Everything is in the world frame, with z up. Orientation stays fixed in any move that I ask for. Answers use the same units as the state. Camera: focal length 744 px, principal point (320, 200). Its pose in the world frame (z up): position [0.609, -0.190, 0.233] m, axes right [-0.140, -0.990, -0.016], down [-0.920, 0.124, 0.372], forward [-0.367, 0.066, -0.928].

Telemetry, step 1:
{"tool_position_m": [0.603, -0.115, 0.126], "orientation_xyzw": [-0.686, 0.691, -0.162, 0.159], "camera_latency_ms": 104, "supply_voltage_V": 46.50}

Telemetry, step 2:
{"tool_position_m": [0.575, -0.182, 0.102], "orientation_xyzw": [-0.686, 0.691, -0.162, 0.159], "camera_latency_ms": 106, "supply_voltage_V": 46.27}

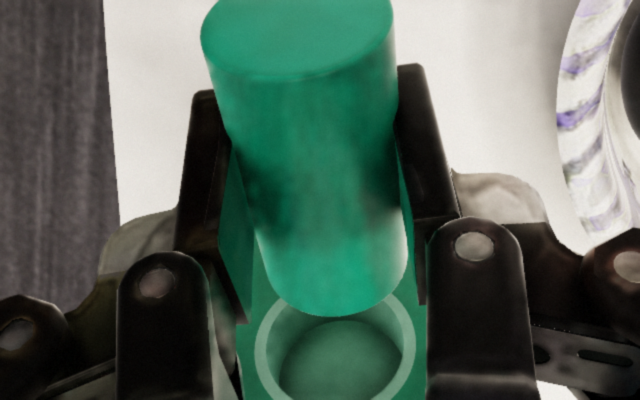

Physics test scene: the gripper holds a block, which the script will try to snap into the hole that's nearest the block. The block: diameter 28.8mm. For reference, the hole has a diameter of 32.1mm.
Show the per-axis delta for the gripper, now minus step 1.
[-0.028, -0.067, -0.024]
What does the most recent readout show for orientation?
[-0.686, 0.691, -0.162, 0.159]
